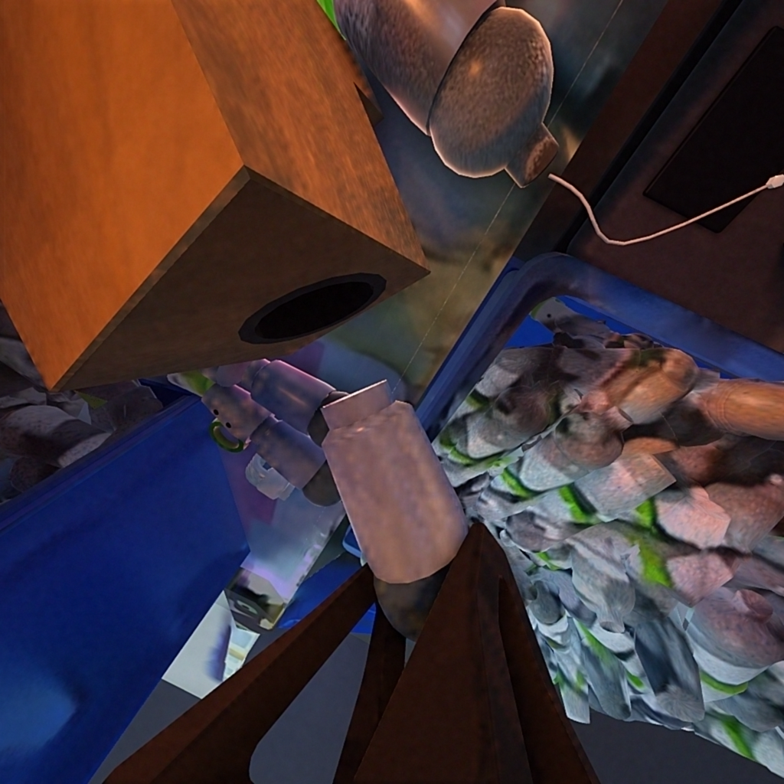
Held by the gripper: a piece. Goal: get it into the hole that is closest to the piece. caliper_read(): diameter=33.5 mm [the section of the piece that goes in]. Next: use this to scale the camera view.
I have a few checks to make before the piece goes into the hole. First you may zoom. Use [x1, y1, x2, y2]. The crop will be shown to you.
[150, 190, 560, 600]
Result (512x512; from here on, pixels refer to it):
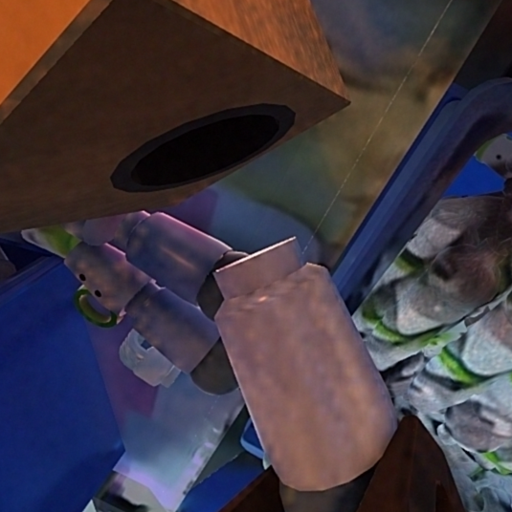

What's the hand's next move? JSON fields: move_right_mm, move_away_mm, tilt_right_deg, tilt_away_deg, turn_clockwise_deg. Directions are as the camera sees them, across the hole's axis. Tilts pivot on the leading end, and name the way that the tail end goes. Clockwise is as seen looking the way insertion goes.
{"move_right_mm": -0.2, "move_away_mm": -6.6, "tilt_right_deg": 0, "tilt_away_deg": 0, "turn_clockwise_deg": 0}
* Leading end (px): (254, 254)
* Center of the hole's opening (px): (209, 154)
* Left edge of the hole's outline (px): (134, 183)
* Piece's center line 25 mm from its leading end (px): (294, 345)
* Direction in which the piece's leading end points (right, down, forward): [-0.39, -0.92, -0.07]
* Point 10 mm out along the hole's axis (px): (227, 195)
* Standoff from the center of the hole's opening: 24.8 mm
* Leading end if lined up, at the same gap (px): (254, 255)
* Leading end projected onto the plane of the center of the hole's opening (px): (213, 161)
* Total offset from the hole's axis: 6.6 mm
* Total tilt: 0 degrees
